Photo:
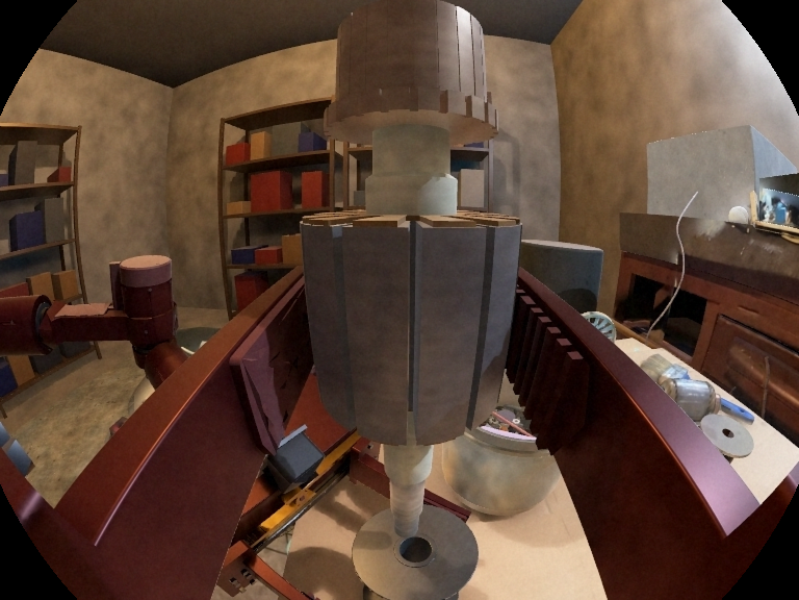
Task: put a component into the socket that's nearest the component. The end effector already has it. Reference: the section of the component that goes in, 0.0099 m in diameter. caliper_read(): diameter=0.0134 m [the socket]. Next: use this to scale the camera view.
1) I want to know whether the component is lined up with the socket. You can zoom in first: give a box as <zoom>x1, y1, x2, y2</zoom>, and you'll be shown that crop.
<zoom>360, 480, 480, 600</zoom>
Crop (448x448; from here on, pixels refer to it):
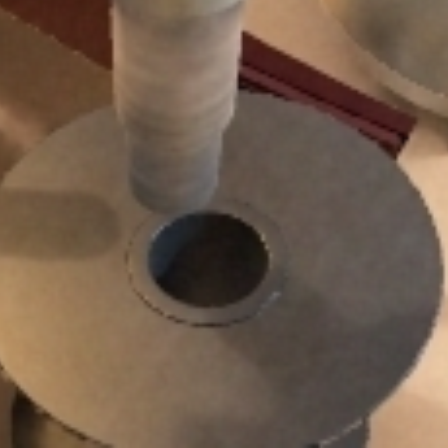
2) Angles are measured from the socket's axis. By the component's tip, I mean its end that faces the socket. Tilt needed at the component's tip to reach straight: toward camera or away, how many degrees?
Toward, 4°
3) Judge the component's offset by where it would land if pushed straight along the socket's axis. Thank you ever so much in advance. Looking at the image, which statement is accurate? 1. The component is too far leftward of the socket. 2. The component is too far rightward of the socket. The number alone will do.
1
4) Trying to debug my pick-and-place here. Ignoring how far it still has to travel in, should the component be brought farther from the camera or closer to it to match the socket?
Closer
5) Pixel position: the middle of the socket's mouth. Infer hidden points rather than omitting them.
(208, 258)
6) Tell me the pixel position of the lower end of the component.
(172, 182)
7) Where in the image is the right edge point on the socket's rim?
(268, 260)
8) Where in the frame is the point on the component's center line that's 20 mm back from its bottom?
(175, 97)
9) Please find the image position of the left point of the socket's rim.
(148, 255)
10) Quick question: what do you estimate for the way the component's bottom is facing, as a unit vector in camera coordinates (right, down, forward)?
[0.00, 0.94, 0.33]
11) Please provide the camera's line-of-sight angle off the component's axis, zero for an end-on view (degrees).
27
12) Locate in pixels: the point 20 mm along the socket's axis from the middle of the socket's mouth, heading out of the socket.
(216, 177)
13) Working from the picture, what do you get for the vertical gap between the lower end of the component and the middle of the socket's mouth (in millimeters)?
10.8
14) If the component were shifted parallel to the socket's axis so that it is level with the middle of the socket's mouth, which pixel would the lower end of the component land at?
(171, 225)
